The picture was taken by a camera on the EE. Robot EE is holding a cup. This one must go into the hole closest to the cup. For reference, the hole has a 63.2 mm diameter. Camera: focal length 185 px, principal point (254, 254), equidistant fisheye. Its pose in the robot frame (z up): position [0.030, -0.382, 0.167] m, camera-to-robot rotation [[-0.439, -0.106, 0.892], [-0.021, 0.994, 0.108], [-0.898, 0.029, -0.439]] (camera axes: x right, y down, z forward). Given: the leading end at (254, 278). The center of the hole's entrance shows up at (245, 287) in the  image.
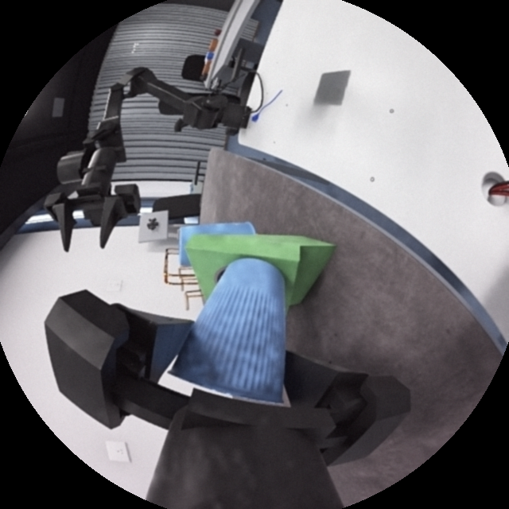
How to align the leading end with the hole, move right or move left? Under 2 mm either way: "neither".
Left

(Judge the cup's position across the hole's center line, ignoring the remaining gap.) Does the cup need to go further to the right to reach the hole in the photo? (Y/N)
N

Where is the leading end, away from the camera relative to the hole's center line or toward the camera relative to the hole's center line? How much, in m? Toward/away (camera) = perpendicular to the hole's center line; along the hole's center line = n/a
0.0224 m toward

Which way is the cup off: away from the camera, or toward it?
toward

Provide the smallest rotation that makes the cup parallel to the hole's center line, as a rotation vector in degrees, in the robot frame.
[0, 0, 0]

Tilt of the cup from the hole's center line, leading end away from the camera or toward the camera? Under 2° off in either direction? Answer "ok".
ok

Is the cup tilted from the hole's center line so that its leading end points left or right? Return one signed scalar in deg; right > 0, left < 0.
0.2

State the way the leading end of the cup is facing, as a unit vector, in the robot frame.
[0.61, -0.61, -0.51]

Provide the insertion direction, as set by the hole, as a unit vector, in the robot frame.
[0.61, -0.61, -0.50]
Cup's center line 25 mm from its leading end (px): (249, 300)
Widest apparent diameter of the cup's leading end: 59 px
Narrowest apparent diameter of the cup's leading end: 36 px
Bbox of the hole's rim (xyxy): [217, 267, 274, 303]
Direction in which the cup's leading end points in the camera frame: [0.20, -0.69, 0.70]
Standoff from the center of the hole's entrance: 0.0022 m
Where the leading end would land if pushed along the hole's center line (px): (255, 276)
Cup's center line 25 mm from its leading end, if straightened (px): (249, 300)
